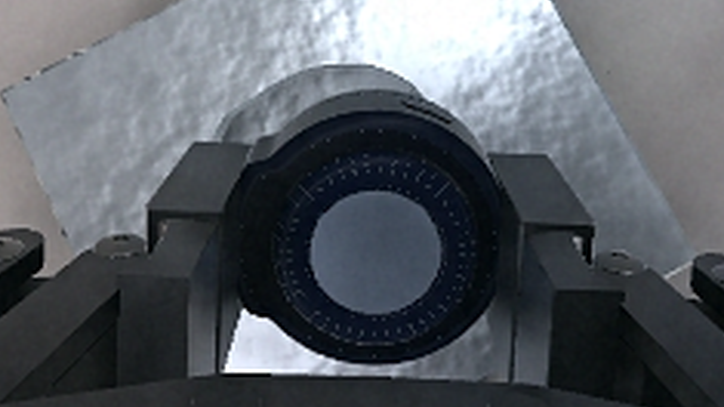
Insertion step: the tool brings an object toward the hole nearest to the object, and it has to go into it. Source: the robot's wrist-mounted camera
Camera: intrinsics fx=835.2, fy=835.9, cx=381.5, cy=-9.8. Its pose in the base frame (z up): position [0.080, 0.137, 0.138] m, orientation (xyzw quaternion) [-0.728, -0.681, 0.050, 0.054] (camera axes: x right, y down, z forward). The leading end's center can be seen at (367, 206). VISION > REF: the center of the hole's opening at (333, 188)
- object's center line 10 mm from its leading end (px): (367, 243)
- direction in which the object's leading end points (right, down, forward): [-0.01, -0.15, 0.99]
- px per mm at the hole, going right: 7.9
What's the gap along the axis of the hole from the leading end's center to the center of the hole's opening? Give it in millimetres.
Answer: Can't tell exactly from nearly end-on: roughly 1 to 13 mm. A look from the side would help.
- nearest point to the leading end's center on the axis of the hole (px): (330, 192)
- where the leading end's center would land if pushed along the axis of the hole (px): (368, 200)
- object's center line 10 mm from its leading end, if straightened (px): (365, 216)
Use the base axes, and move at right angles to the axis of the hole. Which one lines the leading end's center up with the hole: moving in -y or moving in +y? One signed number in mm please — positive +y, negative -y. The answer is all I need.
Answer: -4.3
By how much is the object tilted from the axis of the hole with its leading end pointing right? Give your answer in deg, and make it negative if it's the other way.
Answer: -1
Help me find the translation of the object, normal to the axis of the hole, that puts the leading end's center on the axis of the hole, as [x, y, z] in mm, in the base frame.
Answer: [-1.8, -4.3, 0.0]
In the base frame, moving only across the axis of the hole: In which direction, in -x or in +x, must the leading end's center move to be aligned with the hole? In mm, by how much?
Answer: -x, 1.8 mm
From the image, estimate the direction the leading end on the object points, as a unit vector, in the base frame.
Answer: [-0.29, 0.01, -0.96]
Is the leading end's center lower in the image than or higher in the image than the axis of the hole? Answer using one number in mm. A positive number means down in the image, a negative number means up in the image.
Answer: 1.5
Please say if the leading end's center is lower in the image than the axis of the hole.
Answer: yes
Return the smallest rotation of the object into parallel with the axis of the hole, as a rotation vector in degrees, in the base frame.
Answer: [0, -17, 0]
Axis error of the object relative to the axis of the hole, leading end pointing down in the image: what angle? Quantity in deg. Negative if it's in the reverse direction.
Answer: -17
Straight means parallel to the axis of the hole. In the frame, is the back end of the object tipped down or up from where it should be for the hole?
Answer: down
